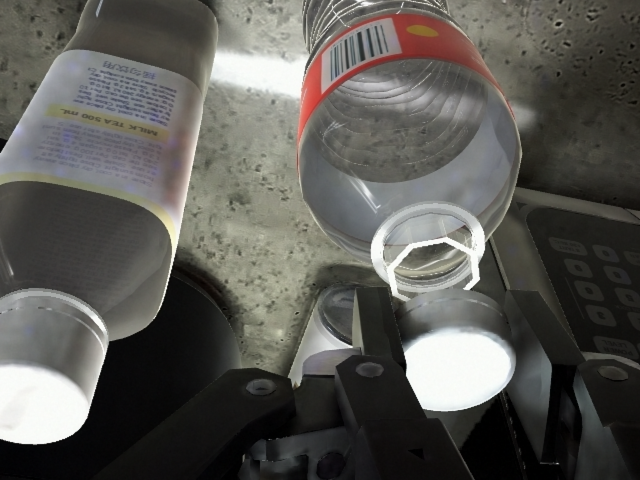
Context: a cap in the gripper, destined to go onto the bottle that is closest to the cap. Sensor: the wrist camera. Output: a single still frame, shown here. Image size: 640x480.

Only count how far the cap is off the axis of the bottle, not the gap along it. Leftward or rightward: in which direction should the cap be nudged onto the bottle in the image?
Rightward
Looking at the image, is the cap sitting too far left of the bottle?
Yes
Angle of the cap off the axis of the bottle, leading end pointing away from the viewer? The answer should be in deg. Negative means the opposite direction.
1
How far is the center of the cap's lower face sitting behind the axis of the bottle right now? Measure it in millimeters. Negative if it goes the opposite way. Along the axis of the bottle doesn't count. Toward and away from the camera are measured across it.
2.1
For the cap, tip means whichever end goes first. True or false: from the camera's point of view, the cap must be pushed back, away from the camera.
False
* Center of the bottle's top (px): (434, 274)
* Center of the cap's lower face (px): (445, 334)
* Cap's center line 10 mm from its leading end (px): (451, 367)
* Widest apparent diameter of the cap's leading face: 127 px
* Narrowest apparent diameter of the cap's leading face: 87 px
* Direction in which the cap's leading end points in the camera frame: [-0.01, -0.61, 0.79]
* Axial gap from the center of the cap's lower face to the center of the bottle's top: 17.8 mm
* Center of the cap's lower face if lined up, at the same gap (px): (446, 326)
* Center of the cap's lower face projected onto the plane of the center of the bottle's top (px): (432, 281)
